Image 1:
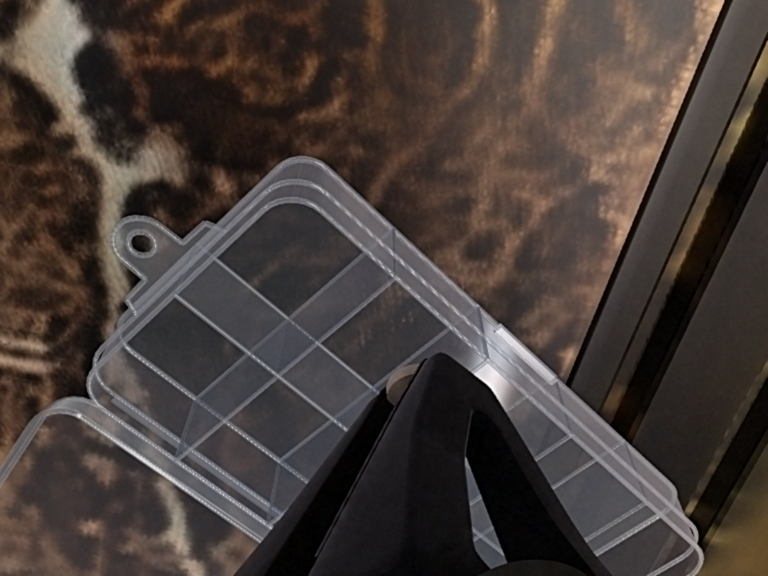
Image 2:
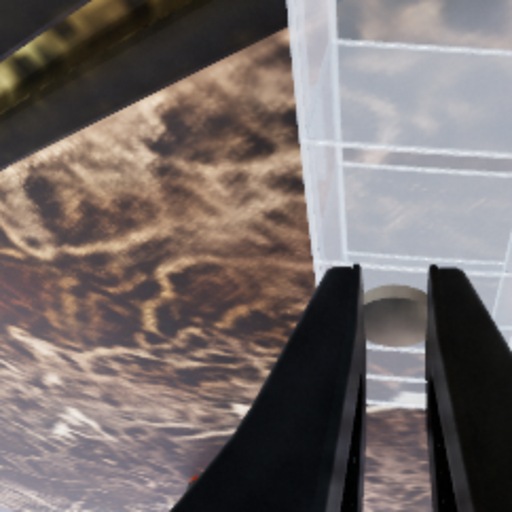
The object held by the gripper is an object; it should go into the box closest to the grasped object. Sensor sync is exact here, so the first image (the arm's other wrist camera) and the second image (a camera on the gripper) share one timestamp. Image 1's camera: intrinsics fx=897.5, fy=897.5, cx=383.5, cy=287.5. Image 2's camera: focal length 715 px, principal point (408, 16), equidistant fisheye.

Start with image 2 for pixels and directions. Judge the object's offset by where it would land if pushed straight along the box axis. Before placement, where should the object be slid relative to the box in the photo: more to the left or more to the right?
It should be slid more to the right.

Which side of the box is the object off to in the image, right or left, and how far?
Left, 3.4 mm

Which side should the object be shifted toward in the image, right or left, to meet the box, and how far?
Right, 3.4 mm

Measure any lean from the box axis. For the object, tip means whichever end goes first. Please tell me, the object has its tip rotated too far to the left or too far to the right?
Too far to the left.

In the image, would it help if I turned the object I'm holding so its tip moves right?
Yes

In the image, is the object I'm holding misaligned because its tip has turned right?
No

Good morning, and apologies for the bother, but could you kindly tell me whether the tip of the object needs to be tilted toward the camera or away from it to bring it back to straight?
Toward

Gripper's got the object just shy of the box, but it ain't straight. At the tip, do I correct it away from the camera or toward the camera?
Toward

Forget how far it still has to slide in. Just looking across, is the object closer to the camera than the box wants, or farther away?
farther away
